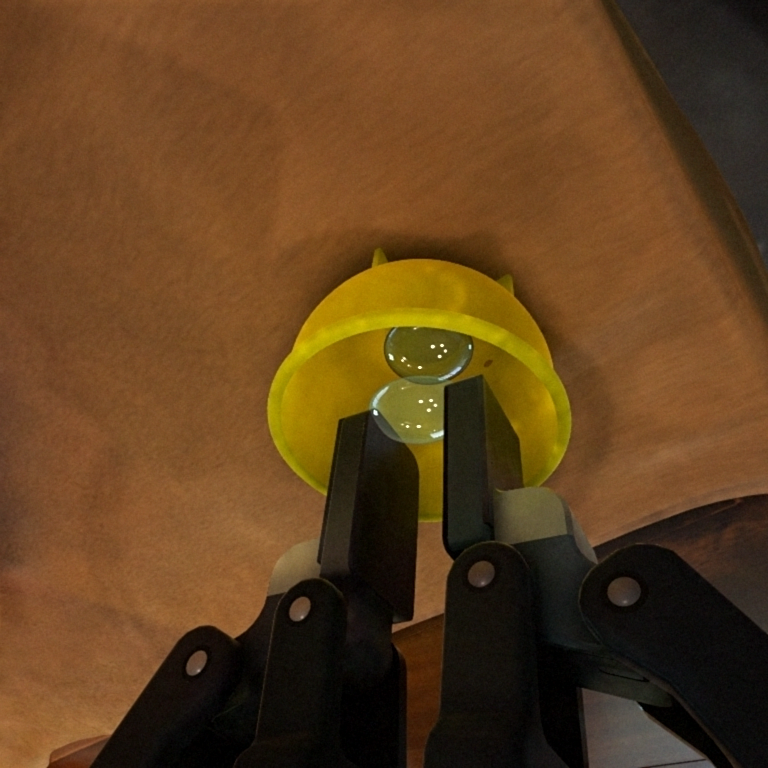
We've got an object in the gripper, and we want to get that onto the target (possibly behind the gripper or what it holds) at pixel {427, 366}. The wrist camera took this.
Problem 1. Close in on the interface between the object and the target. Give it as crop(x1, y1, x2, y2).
crop(360, 290, 560, 490)
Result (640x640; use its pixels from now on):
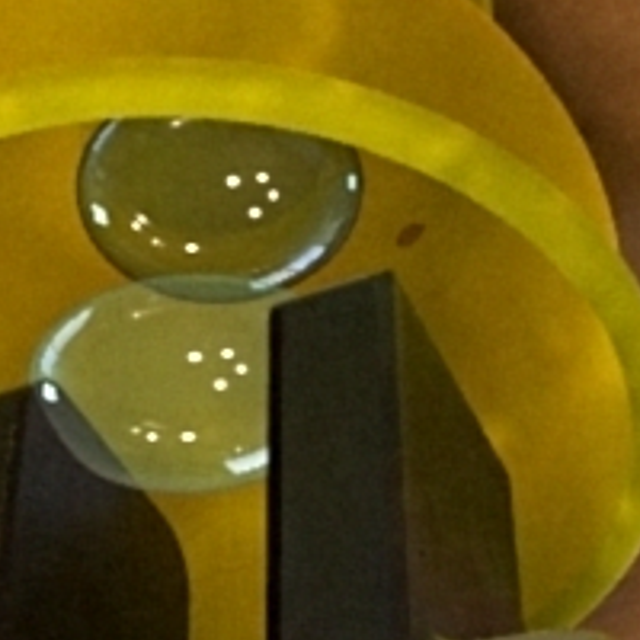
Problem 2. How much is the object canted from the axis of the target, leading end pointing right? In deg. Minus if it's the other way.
-5.3
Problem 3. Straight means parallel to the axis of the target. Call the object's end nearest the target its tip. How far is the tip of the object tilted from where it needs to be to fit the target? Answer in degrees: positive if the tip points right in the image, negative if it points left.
-5.3°
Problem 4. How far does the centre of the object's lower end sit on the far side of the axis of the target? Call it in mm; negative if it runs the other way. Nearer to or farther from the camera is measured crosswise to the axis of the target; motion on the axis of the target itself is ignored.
-4.3
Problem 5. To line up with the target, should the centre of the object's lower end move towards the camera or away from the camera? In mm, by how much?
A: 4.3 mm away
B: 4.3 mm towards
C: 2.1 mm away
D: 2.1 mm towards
A
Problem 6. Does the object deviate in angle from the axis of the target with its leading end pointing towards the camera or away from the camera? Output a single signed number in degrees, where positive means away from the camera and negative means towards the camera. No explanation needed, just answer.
-11.0
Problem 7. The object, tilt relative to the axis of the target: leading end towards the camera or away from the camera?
towards
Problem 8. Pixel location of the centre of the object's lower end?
(189,347)
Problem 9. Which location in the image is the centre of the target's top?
(214,245)
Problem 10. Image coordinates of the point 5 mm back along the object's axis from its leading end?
(192,414)
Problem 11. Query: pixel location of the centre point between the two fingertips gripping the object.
(226,438)
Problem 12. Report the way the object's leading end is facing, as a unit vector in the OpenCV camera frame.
[-0.01, -0.82, 0.58]
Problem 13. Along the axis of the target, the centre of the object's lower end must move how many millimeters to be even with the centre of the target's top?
14.5 mm
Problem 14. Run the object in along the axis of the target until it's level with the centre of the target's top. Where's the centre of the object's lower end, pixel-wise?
(200,198)
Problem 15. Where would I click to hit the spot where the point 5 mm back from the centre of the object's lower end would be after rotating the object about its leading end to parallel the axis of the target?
(185,404)
